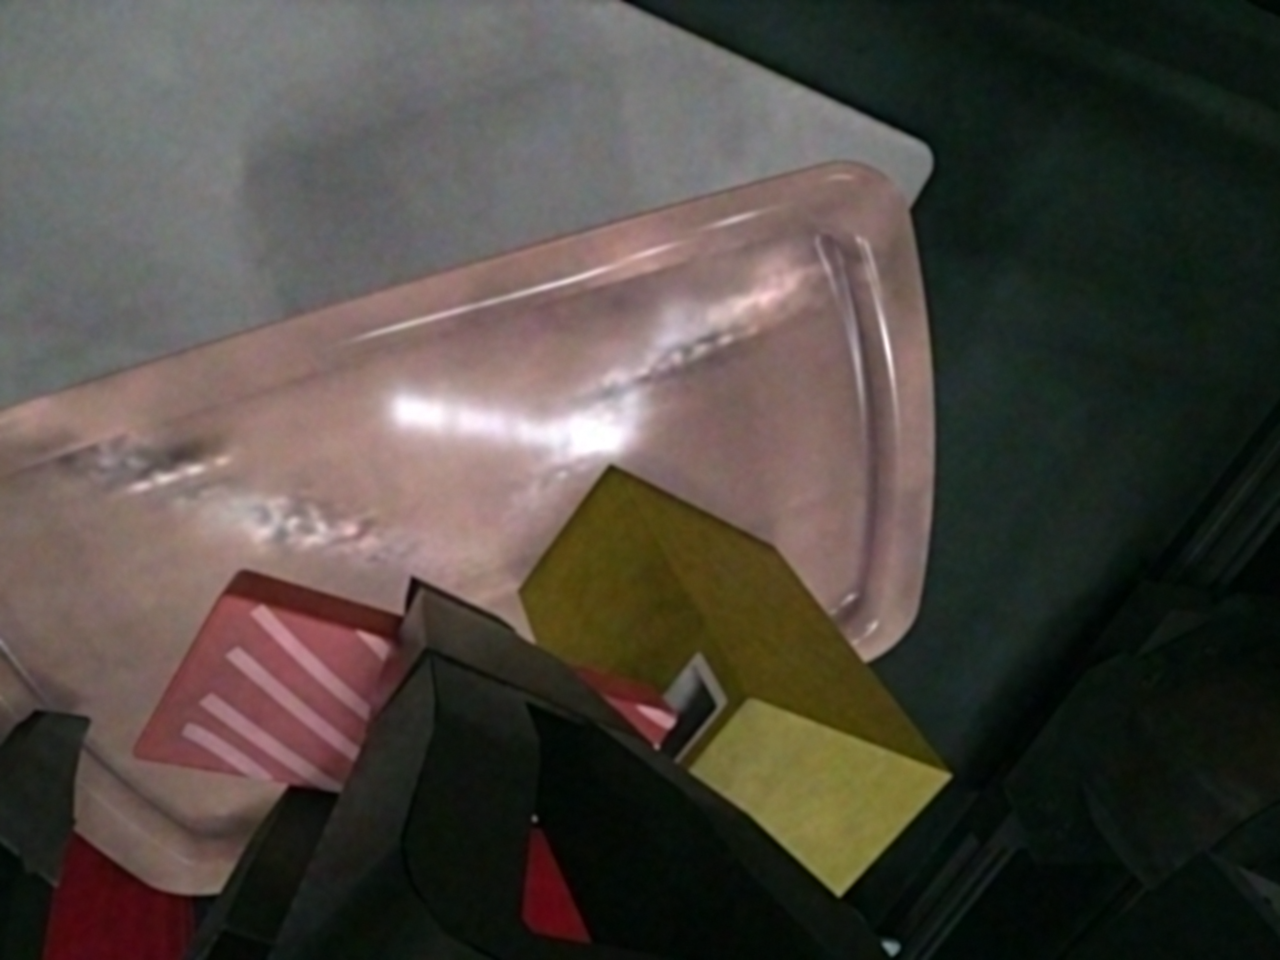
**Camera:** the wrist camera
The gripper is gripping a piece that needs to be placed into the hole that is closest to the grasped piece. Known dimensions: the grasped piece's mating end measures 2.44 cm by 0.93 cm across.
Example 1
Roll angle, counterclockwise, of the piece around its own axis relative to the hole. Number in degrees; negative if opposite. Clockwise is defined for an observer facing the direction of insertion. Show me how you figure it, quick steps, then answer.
Across its leading end, its midline runs from (594, 814) to (667, 699)
Matched to the hole, that would run from (590, 806) to (673, 707)
So it's rolled about 9° counterclockwise
Answer: +9
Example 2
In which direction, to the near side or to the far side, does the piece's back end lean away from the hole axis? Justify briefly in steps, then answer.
Leading end at (630, 757)
50 mm back along its center line: (381, 703)
If it were straight, that would be at (368, 676)
The difference has a component of 18.1 px to the near side
At about 2.68 px/mm, that's 18.1 / 2.68 = 6.8 mm
Its back end leans asin(6.8 / 50) = 8° that way, so its leading end points to the far side
Answer: Near side
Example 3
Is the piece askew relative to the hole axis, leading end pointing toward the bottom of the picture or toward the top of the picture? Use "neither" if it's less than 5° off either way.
neither
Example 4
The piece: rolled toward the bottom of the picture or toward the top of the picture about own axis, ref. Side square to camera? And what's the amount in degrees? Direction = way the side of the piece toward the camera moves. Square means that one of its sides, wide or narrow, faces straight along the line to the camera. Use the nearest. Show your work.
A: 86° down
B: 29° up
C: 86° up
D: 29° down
Across its leading end, its midline runs from (594, 814) to (667, 699)
Square to the camera, that would run from (616, 830) to (645, 687)
So it's rolled about 29° toward the bottom of the picture
Answer: D
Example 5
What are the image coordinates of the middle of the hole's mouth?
(661, 738)
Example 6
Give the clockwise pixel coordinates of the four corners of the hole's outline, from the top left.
(694, 662), (718, 706), (628, 816), (610, 768)
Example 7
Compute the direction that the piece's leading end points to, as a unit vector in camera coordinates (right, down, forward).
[0.69, 0.33, 0.64]
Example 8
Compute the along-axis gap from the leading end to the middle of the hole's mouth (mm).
5.6 mm
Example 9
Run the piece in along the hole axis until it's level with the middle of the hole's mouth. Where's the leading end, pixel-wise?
(655, 765)
